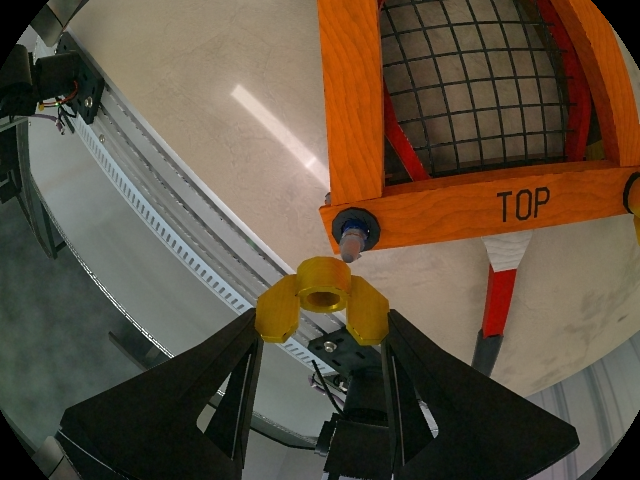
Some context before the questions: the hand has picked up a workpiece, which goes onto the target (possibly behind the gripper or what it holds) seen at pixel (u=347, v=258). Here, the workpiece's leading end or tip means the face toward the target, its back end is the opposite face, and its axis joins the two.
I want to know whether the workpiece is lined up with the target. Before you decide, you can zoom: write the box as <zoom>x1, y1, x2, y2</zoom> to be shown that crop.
<zoom>260, 240, 370, 350</zoom>
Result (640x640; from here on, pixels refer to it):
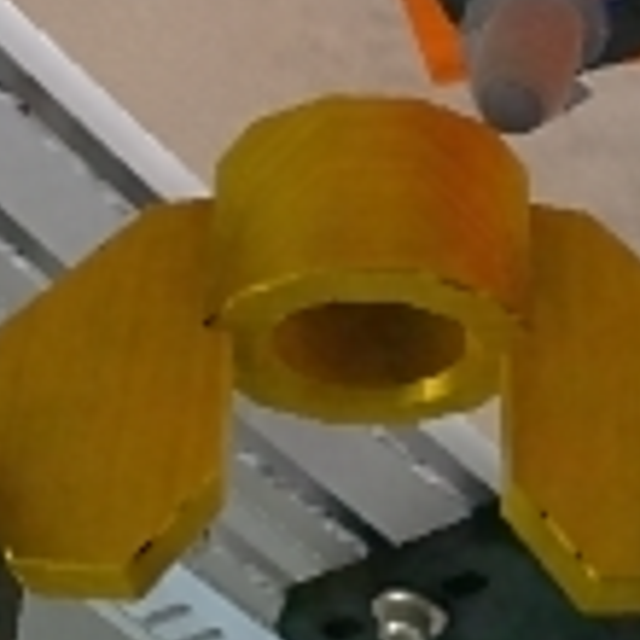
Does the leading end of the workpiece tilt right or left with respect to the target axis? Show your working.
Leading end at (371, 185)
30 mm back along its center line: (361, 583)
If it were straight, that would be at (238, 504)
The difference has a component of 143.2 px right
At about 16.91 px/mm, that's 143.2 / 16.91 = 8.5 mm
Its back end leans asin(8.5 / 30) = 16° that way, so its leading end points left
Answer: left
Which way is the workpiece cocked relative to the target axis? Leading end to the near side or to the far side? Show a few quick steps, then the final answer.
If it were straight, the workpiece would be seen about 42° from end-on
It's seen about 55° from end-on
Its back end leans 55 - 42 = 13° to the far side, so its leading end points to the near side
Answer: near side
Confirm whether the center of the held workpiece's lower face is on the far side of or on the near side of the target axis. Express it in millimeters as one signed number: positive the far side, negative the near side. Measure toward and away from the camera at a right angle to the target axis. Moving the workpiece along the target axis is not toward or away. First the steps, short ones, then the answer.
Leading end at (371, 185), target at (511, 109)
Gap along the axis ≈ 10.5 mm
Pushed straight on, it lands at (405, 101)
Its miss has a component of 27.3 px to the far side
Scale that way ≈ 10.3 px/mm
Offset = 27.3 / 10.3 = 2.7 mm
Answer: 2.7
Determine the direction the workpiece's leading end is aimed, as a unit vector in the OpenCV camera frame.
[0.03, -0.74, 0.67]
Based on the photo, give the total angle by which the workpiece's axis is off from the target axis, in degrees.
21
